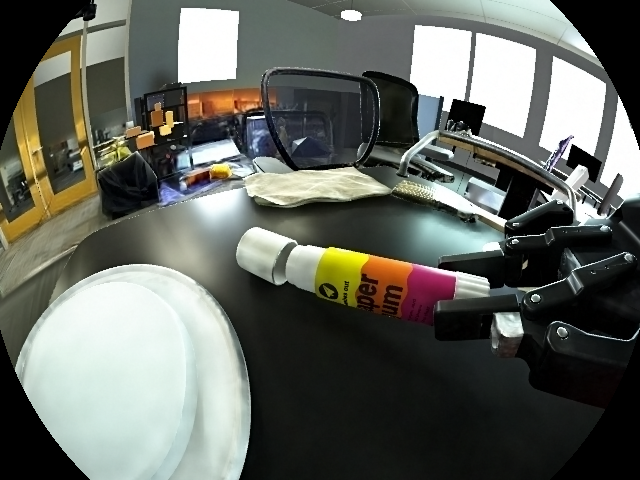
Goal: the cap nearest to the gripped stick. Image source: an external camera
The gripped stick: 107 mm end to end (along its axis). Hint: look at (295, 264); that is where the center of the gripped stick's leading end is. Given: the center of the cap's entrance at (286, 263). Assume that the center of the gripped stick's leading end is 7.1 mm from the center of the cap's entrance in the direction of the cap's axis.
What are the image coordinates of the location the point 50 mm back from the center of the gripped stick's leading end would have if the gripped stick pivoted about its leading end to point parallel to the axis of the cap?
(374, 295)
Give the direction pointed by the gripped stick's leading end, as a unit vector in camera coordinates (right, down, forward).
[-0.89, -0.18, 0.41]
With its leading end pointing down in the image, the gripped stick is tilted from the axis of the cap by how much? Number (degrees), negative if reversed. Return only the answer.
6
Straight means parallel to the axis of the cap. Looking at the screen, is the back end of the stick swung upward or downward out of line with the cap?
upward
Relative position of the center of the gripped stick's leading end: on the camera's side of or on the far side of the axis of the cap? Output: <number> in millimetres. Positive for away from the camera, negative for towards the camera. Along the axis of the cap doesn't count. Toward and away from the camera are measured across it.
-1.9
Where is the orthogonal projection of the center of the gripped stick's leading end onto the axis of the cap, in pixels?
(296, 267)
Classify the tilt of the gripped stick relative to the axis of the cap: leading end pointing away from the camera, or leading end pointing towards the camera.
Away
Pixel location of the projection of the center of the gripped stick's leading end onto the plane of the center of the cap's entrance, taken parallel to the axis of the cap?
(286, 260)
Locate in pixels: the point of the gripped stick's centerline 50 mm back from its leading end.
(376, 284)
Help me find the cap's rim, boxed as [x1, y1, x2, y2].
[273, 242, 298, 283]
